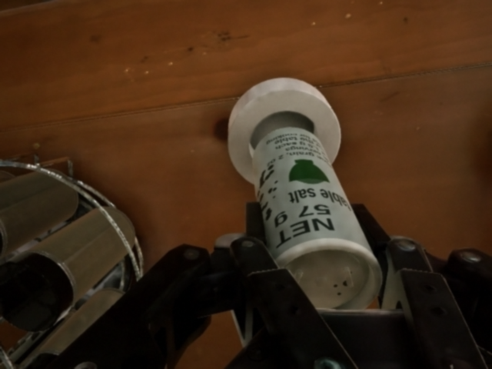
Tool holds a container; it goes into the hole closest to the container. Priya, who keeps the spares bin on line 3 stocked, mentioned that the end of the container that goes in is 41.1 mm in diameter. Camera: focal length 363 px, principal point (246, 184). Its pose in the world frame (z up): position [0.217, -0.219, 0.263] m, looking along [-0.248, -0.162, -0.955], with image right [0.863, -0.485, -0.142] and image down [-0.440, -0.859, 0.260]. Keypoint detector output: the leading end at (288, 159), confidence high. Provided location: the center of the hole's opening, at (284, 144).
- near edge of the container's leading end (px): (279, 127)
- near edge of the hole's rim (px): (275, 112)
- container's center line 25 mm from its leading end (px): (294, 182)
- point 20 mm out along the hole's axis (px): (288, 160)
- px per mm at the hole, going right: 1.7
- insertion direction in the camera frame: [-0.03, -0.54, 0.84]
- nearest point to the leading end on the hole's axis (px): (287, 156)
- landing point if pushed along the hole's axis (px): (284, 147)
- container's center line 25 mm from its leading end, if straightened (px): (294, 182)

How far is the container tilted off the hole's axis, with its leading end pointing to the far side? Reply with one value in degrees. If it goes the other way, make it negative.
0

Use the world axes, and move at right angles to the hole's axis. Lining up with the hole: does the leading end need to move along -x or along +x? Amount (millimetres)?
0.7 mm +x

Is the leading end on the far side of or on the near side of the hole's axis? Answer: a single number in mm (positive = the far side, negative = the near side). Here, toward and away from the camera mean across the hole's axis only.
1.8

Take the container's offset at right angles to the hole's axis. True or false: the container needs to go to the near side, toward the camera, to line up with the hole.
True

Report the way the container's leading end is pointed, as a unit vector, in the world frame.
[0.00, 0.33, -0.94]

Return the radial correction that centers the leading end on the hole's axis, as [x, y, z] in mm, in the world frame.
[0.7, 1.6, 0.6]

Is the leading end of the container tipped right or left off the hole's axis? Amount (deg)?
0 deg
